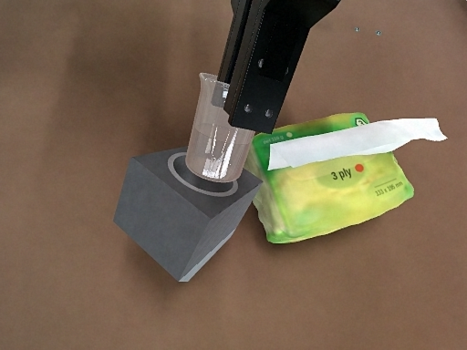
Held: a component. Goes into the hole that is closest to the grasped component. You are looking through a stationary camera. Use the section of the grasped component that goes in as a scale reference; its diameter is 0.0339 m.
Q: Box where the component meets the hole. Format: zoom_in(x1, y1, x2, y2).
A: zoom_in(160, 110, 300, 250)
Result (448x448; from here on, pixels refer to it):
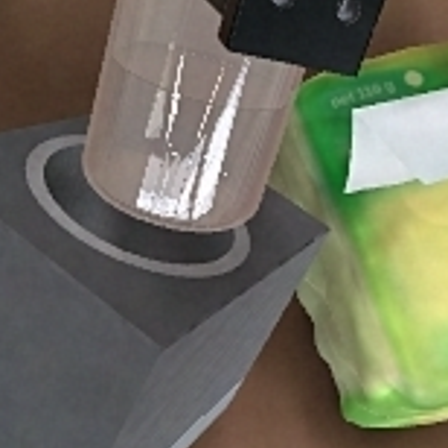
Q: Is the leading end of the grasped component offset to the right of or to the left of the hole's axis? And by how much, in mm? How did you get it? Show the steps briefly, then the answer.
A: Leading end at (168, 193), hole at (142, 199)
Gap along the axis ≈ 3.6 mm
Pushed straight in, it lands at (161, 209)
Its miss has a component of 20.8 px to the right
Scale that way ≈ 5.31 px/mm
Offset = 20.8 / 5.31 = 3.9 mm
Answer: Right, 3.9 mm
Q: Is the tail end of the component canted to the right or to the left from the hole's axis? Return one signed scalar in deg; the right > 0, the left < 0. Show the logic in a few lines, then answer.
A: Leading end at (168, 193)
30 mm back along its center line: (210, 38)
If it were straight, that would be at (234, 49)
The difference has a component of 25.9 px to the left
At about 5.88 px/mm, that's 25.9 / 5.88 = 4.4 mm
Its tail end leans asin(4.4 / 30) = 8° that way, so its leading end points to the right
Answer: -8
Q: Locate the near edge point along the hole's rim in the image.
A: (119, 248)
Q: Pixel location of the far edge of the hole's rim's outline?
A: (161, 161)
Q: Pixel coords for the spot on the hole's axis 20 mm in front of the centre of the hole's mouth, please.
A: (183, 108)
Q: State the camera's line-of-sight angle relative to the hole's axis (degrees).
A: 62°
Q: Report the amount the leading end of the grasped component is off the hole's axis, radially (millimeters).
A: 3.9 mm
